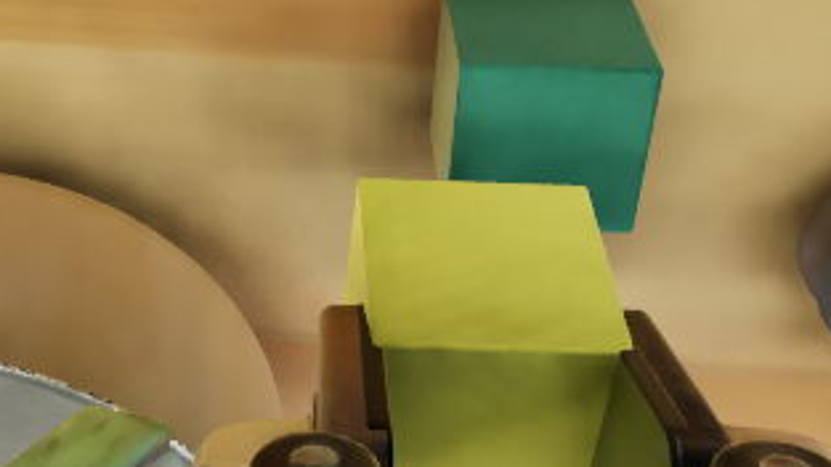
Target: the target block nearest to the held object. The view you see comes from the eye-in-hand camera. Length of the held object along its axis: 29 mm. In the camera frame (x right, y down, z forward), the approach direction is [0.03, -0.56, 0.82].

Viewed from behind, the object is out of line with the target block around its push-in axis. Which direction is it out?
Clockwise
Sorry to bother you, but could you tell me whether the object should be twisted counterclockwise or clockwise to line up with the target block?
Counterclockwise
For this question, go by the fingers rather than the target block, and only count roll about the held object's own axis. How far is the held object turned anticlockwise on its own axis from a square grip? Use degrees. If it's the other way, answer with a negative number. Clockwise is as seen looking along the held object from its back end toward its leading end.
-2
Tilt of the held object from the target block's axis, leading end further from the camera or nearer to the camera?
nearer
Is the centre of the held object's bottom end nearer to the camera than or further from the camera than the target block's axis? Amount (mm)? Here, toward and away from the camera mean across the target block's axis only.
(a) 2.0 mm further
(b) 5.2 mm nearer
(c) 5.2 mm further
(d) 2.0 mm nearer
b
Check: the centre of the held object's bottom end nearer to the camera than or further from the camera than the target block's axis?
nearer
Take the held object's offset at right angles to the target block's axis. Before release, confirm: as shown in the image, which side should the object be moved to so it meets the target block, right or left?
Right
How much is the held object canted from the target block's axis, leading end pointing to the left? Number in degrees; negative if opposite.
0
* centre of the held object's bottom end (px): (456, 262)
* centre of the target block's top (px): (550, 153)
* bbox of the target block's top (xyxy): [442, 65, 667, 235]
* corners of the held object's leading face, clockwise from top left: (358, 175), (587, 183), (545, 341), (337, 335)
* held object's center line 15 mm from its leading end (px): (470, 345)
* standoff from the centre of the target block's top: 28.2 mm
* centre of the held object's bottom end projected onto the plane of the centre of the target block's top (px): (439, 147)
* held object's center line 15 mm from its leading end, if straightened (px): (468, 337)
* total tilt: 6°
